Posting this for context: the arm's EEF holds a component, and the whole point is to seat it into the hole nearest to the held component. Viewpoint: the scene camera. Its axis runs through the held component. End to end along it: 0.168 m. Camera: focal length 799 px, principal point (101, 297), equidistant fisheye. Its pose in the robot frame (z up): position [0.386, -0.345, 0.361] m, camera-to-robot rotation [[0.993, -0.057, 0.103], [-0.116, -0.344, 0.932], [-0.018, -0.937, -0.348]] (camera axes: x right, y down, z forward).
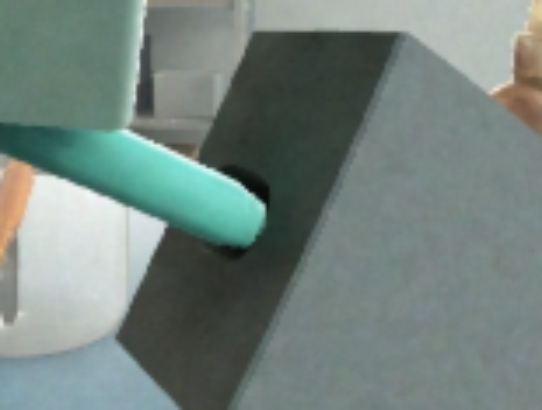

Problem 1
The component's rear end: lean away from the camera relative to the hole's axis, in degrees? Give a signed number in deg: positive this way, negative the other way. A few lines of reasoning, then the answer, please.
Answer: If it were straight, the component would be seen about 58° from end-on
It's seen about 74° from end-on
Its rear end leans 74 - 58 = 16° further from the camera, so its leading end points nearer to the camera
So: 16
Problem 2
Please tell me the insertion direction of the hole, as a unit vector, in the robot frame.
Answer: [0.88, 0.16, -0.45]
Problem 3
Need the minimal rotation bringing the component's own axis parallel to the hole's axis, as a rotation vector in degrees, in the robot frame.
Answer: [7, 2, 14]
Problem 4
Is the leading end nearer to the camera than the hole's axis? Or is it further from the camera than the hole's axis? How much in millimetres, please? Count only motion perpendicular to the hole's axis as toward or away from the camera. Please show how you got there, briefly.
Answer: Leading end at (258, 227), hole at (227, 211)
Gap along the axis ≈ 0.9 mm
Pushed straight in, it lands at (265, 231)
Its miss has a component of 42.8 px nearer to the camera
Scale that way ≈ 5.24 px/mm
Offset = 42.8 / 5.24 = 8.2 mm
So: 8.2 mm nearer
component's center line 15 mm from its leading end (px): (111, 160)
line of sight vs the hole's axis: 60 deg
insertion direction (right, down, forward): [0.86, 0.32, 0.40]
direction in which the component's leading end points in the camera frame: [0.91, 0.38, 0.14]
